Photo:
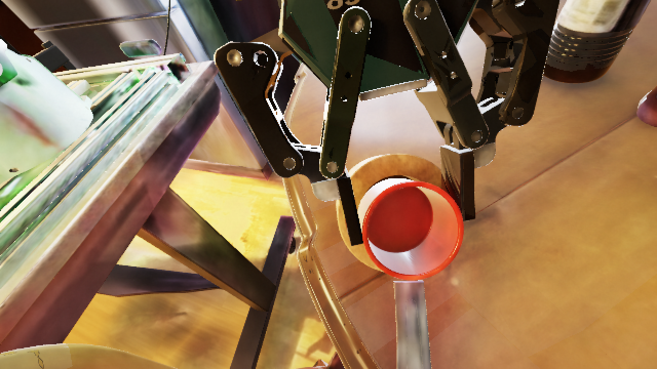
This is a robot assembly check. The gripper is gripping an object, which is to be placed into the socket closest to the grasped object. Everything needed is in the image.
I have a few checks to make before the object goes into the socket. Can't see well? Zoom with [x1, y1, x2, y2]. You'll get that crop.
[340, 160, 490, 310]
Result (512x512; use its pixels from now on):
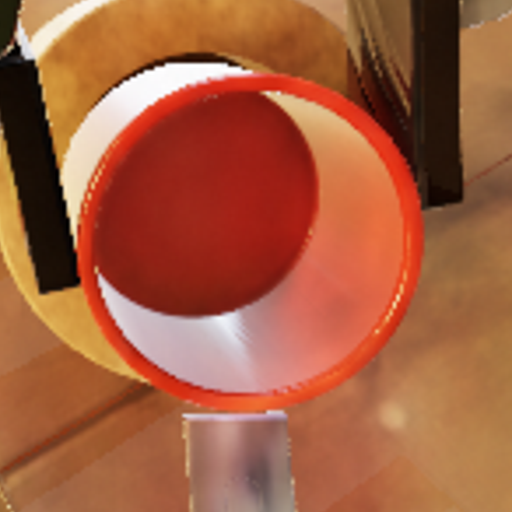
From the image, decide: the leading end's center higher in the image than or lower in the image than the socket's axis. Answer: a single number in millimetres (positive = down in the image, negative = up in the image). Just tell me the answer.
+1.3
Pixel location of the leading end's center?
(191, 194)
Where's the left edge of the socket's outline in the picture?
(65, 186)
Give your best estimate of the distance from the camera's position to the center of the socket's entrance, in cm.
17.8 cm
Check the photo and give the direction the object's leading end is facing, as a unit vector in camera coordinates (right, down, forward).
[0.00, -0.10, 1.00]
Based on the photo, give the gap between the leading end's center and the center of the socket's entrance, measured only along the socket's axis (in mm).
0.9 mm
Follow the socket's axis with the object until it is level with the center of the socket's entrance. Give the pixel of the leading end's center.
(190, 193)
